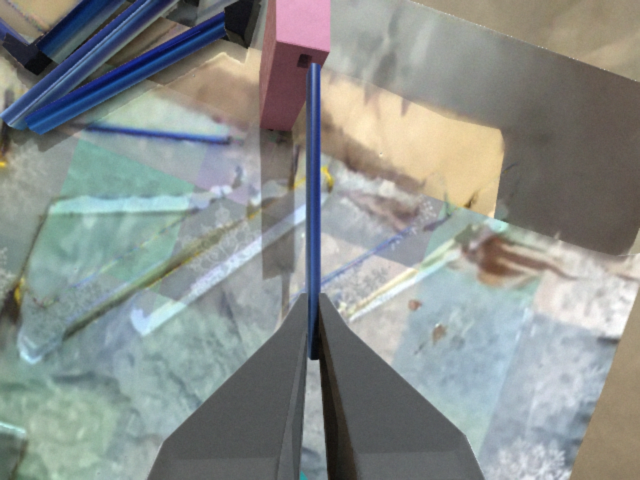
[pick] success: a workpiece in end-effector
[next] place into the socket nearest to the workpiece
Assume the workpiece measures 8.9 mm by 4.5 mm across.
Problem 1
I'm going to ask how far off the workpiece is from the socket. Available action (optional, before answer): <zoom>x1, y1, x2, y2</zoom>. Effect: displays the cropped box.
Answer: <zoom>230, 0, 390, 160</zoom>
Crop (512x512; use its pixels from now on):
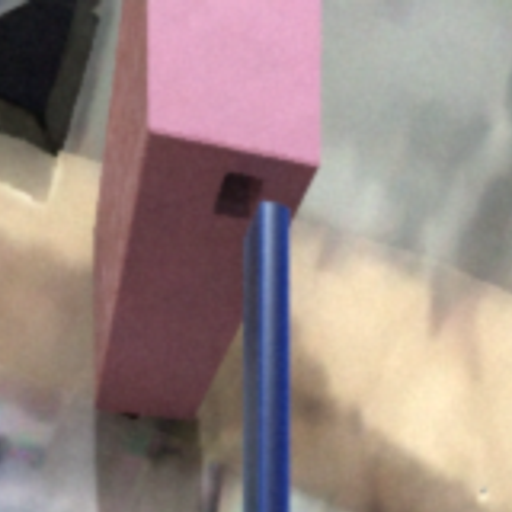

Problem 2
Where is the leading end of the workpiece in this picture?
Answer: (266, 223)

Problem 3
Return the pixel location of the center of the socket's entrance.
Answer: (237, 196)

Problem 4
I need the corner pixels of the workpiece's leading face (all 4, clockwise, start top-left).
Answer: (260, 197), (291, 205), (271, 246), (242, 239)

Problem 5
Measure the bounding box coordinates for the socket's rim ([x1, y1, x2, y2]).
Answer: [211, 170, 265, 220]

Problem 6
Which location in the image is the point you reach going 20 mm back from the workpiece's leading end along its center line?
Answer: (266, 356)

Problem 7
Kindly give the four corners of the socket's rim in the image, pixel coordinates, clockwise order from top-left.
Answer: (226, 170), (265, 178), (248, 220), (211, 213)

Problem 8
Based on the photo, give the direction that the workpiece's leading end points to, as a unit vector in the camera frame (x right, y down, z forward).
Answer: [0.00, -1.00, 0.08]

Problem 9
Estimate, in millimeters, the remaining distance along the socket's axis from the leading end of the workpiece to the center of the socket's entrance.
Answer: 7 mm

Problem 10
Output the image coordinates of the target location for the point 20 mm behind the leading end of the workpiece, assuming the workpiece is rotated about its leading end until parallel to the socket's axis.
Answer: (266, 363)

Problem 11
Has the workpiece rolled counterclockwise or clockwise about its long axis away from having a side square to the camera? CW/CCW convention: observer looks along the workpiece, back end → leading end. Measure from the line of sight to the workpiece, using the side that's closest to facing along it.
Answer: Clockwise

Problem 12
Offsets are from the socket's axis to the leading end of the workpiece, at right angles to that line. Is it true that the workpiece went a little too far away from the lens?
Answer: No

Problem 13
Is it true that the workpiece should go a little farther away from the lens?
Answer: Yes

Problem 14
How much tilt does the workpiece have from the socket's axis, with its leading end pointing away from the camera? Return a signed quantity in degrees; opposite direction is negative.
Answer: 6

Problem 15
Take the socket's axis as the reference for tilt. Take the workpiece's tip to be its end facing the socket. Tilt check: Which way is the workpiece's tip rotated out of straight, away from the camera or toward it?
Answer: The tip is rotated 6° away from the camera.

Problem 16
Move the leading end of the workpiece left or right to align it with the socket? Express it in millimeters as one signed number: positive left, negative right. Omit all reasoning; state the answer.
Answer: 4

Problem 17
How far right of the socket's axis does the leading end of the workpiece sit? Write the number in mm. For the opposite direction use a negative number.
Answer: 4
